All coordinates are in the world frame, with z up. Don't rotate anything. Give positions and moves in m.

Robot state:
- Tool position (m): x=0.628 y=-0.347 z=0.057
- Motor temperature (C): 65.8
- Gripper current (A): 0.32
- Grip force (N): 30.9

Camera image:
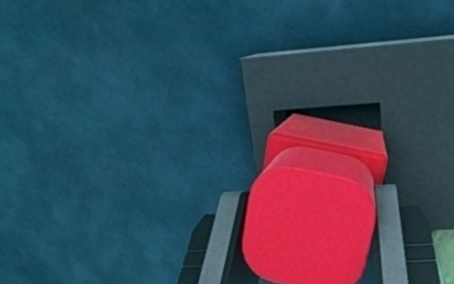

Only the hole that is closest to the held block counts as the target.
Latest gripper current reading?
0.32 A
